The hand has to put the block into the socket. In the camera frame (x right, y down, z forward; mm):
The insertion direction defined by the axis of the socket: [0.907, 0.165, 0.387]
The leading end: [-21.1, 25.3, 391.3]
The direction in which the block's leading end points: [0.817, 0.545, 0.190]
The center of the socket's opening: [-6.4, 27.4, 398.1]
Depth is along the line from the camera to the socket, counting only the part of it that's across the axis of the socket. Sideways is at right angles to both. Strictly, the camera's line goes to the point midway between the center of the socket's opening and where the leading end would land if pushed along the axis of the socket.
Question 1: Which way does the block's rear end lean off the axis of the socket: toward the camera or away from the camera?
away
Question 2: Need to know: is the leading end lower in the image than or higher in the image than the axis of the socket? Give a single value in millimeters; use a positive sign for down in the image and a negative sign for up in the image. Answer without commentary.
0.6
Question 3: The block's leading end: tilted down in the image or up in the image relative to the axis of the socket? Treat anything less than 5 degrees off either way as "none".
down
